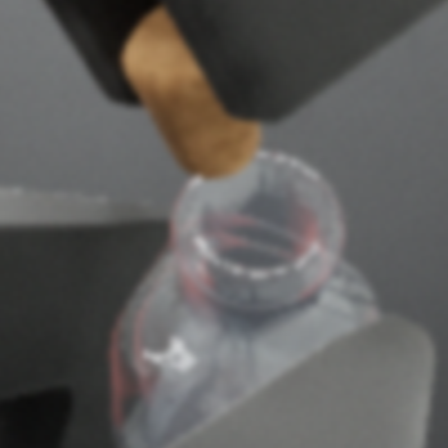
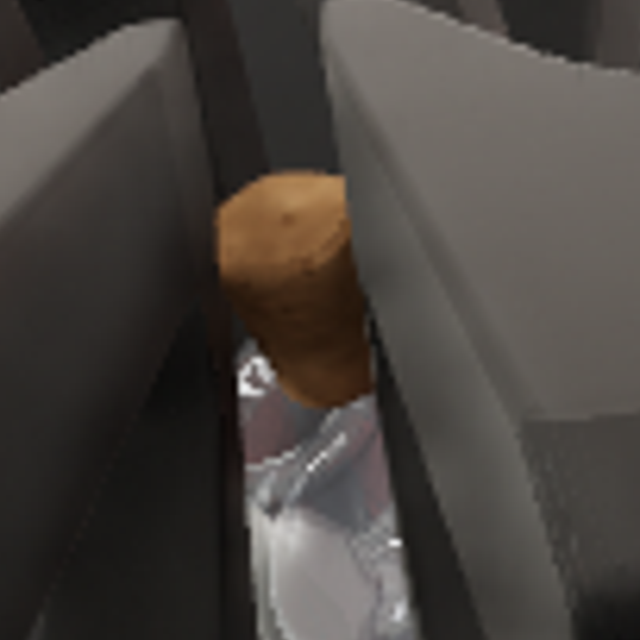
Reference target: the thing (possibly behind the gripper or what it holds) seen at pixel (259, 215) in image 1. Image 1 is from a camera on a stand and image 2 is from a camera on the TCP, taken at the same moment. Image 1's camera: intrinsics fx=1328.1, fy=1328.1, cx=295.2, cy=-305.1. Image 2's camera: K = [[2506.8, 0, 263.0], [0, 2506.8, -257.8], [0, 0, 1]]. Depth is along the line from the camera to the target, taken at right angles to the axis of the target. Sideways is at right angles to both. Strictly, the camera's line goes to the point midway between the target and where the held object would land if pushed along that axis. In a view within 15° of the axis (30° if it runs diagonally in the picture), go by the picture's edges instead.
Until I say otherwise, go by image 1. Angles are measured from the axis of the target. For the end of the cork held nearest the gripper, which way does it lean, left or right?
left
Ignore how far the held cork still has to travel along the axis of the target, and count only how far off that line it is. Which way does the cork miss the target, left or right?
left
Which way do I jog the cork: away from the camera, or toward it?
toward
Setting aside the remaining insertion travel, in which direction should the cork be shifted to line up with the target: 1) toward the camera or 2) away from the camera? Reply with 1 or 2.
1
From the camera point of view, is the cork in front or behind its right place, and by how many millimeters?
Behind, 3.6 mm
